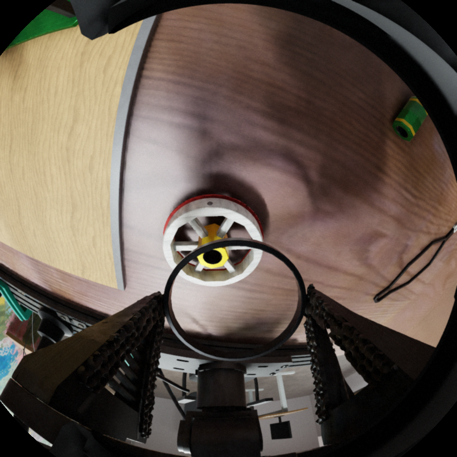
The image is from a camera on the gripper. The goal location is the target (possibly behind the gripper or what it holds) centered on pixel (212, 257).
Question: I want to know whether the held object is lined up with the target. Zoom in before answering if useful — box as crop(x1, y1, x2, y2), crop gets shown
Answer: crop(130, 220, 330, 420)
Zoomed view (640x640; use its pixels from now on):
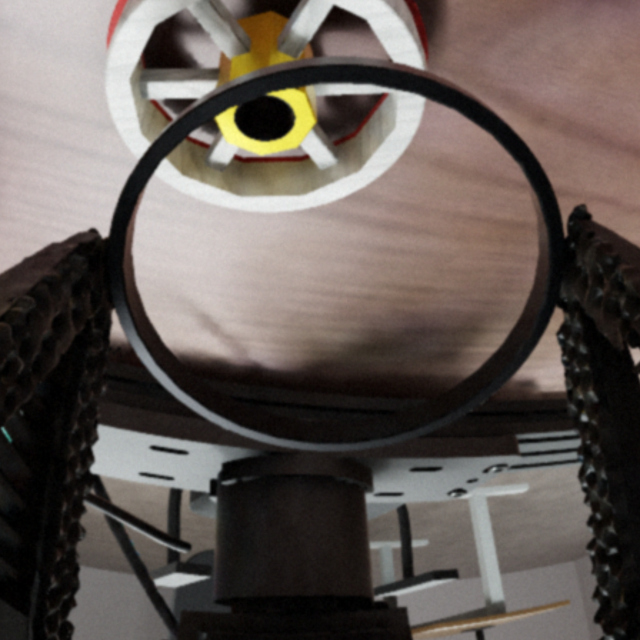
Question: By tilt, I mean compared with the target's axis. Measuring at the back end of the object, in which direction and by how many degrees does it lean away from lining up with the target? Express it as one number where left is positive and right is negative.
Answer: +2°
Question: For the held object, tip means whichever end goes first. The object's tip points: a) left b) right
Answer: b
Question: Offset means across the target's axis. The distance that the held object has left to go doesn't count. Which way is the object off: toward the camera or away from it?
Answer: Away from the camera, 5.0 mm.
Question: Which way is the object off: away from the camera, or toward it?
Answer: away
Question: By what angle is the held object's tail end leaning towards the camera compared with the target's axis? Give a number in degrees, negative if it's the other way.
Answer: +23
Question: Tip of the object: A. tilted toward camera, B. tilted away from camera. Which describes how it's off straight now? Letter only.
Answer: B
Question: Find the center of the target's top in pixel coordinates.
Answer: [265, 119]
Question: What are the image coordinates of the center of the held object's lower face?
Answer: [337, 274]
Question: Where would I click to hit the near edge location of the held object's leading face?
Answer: [340, 55]
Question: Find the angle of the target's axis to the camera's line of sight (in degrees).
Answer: 40
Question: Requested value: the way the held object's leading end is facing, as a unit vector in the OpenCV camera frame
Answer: [0.00, -0.15, 0.99]
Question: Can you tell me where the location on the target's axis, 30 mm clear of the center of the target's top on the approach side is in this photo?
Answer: [261, 241]
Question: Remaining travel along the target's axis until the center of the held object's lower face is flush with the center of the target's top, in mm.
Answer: 33.5 mm
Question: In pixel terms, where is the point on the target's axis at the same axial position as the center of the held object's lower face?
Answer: [261, 258]
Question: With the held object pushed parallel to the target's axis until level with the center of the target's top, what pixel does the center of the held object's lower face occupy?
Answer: [326, 137]
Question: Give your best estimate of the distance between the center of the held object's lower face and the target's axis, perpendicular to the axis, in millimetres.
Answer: 12.9
